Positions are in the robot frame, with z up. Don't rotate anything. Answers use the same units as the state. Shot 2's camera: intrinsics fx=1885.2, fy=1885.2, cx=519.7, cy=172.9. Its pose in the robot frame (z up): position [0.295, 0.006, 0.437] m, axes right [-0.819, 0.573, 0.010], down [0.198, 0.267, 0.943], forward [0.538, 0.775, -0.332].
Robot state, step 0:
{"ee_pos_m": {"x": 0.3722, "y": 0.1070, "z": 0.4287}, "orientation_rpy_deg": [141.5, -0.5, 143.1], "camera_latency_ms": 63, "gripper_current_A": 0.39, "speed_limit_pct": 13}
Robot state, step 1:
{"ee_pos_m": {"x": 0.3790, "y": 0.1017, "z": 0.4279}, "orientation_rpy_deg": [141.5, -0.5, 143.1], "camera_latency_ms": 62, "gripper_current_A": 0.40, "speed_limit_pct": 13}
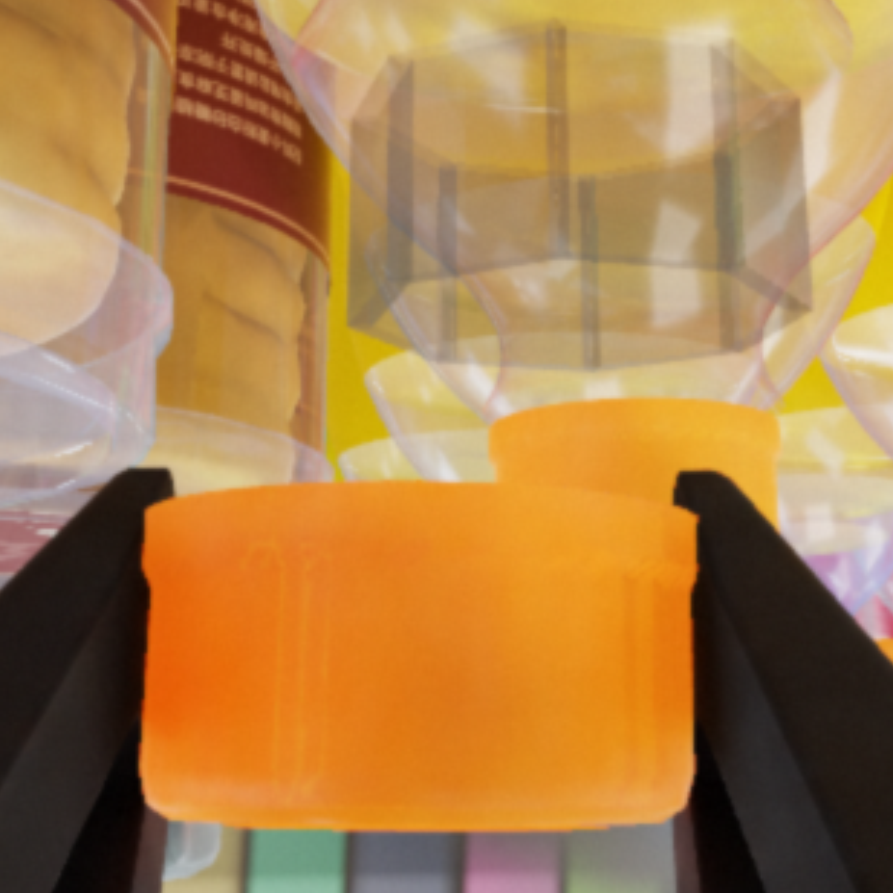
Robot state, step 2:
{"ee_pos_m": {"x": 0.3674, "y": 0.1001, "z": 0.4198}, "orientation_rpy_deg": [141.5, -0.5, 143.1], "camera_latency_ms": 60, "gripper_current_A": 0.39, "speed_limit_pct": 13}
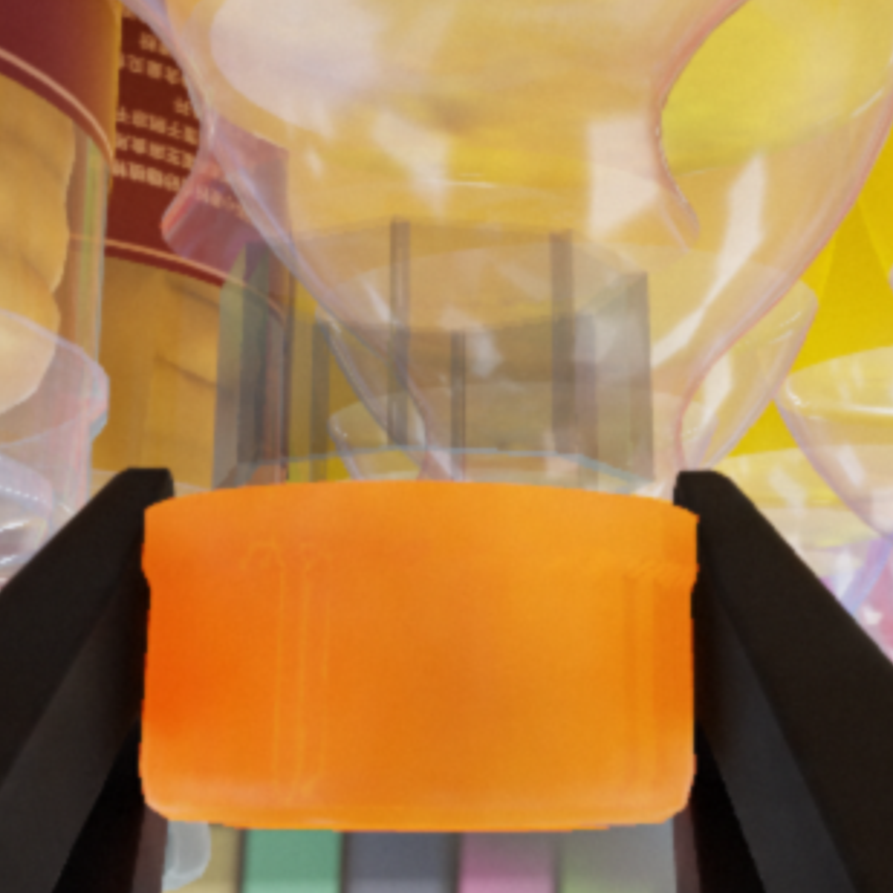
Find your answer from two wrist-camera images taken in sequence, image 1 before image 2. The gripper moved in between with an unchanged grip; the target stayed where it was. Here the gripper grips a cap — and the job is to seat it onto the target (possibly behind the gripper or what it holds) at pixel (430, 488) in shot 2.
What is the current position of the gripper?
{"x": 0.3674, "y": 0.1001, "z": 0.4198}
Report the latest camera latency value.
60 ms
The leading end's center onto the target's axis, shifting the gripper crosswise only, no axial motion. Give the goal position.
{"x": 0.3685, "y": 0.1021, "z": 0.4198}
